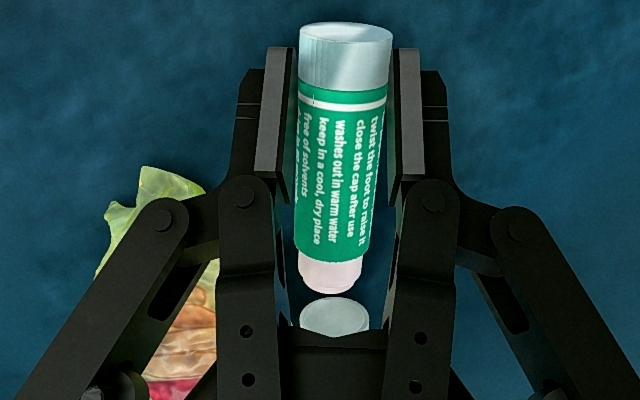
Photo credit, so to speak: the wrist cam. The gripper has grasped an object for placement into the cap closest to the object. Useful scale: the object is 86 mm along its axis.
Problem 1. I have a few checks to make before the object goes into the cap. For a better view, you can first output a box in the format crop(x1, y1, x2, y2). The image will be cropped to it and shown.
crop(170, 10, 560, 400)
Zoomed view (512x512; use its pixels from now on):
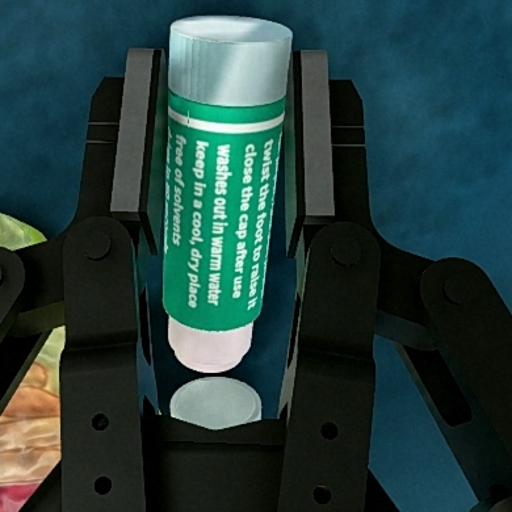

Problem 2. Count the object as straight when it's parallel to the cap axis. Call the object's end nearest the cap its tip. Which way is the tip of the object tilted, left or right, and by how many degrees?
Left, 4.2 degrees

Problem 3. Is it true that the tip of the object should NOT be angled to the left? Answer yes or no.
yes

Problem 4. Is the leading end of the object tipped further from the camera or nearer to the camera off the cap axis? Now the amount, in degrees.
further, 5.9 degrees

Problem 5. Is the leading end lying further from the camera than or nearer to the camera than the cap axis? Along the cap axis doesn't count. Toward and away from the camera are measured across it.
nearer

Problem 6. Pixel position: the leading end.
(208, 350)

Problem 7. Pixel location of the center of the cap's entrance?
(215, 402)

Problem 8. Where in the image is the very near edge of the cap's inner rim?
(216, 428)

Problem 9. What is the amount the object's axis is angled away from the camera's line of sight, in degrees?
51.3 degrees

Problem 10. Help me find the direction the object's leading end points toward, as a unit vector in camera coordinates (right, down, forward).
[-0.05, 0.86, 0.50]

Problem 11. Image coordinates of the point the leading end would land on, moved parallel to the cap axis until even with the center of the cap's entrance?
(209, 407)
